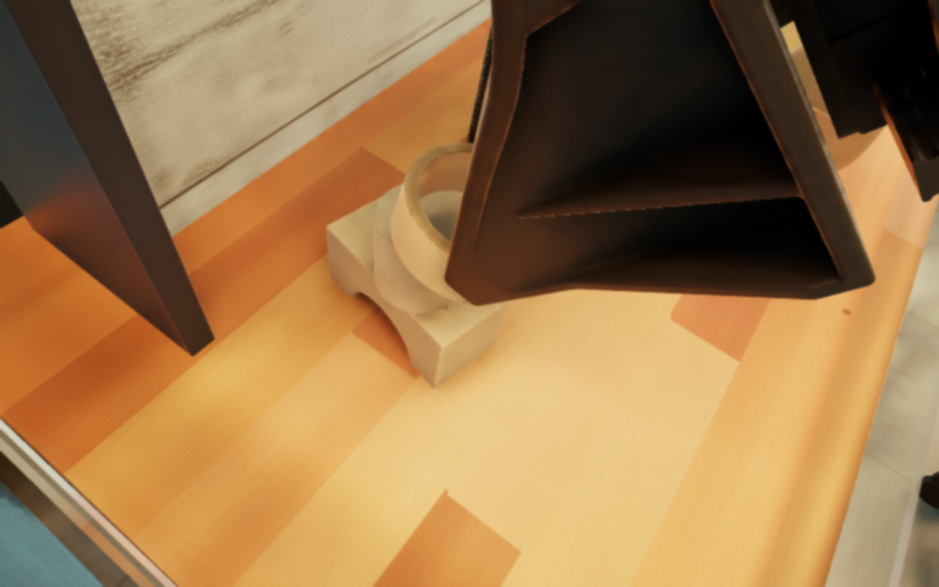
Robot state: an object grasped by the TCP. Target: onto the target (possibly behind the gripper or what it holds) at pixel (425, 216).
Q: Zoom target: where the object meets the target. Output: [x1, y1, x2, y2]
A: [290, 110, 580, 400]
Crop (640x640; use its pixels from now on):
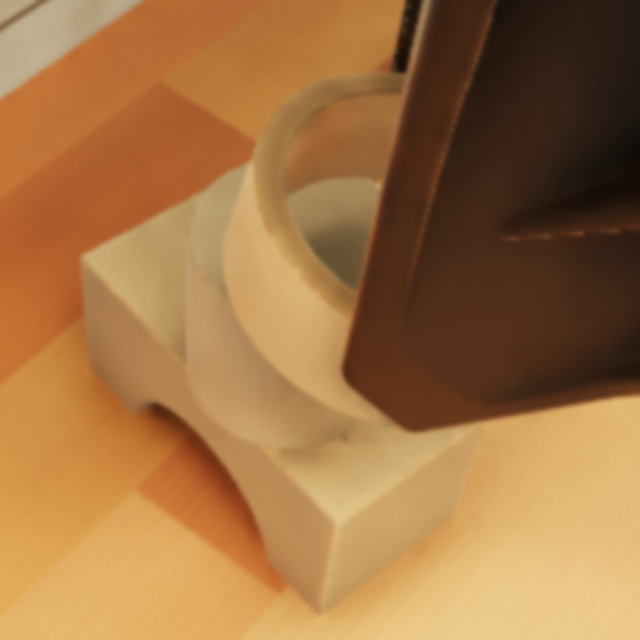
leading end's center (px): (388, 285)
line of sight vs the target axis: 43°
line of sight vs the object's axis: 42°
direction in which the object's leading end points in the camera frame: [-0.32, 0.52, 0.79]
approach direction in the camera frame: [-0.13, 0.57, 0.81]
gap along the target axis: 7.0 mm
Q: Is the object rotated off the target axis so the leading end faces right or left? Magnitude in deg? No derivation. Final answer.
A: left, 11°
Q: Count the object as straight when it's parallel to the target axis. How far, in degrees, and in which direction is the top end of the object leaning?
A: 11° to the right
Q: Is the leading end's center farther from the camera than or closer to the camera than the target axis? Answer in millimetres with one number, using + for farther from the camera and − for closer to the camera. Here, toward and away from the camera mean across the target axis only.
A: -12.3
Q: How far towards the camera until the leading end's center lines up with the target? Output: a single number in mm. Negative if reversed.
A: -12.3
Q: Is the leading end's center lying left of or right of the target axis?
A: right
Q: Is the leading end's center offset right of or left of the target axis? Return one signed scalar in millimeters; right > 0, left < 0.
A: 11.6
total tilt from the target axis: 11°
